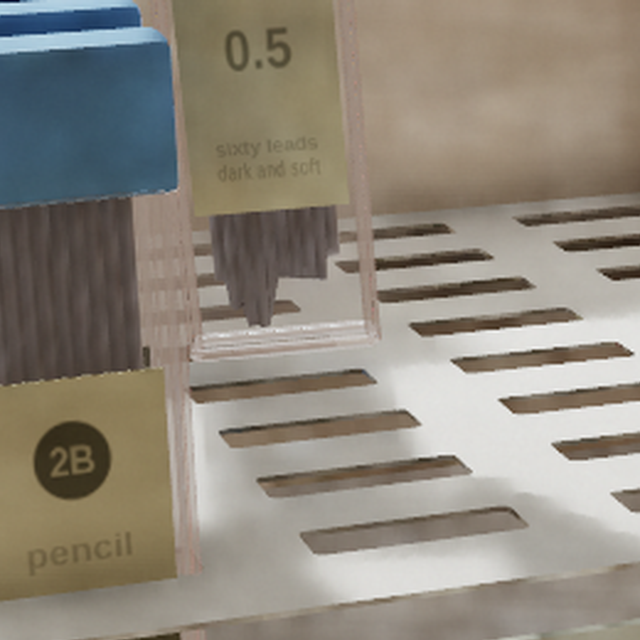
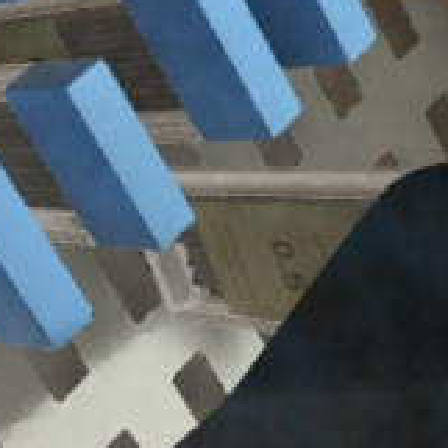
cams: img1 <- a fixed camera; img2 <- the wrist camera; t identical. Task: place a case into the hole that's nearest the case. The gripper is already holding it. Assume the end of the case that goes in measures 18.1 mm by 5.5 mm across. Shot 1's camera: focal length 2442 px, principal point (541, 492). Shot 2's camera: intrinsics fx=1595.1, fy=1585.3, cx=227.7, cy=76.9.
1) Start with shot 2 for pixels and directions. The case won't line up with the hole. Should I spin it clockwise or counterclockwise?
Spin it 13° counterclockwise.
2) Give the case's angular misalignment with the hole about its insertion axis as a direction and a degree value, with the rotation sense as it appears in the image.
clockwise 13 deg
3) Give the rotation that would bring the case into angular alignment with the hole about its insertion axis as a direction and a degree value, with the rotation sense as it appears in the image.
anticlockwise 13 deg
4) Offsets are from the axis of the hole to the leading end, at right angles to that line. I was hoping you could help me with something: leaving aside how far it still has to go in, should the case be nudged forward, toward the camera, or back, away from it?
forward
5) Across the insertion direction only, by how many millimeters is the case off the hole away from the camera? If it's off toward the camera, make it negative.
+4.2 mm
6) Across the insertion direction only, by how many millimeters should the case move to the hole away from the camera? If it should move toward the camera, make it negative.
-4.2 mm
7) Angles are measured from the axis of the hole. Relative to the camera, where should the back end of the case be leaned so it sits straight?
Away from the camera
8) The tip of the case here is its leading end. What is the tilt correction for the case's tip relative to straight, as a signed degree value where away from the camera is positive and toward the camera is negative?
-6°
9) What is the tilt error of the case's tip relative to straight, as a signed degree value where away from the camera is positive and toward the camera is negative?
+6°
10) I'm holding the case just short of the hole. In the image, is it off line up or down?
up
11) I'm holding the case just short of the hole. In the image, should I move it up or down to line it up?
down
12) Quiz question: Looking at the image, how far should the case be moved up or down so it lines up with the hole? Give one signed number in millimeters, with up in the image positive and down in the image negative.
-1.7 mm
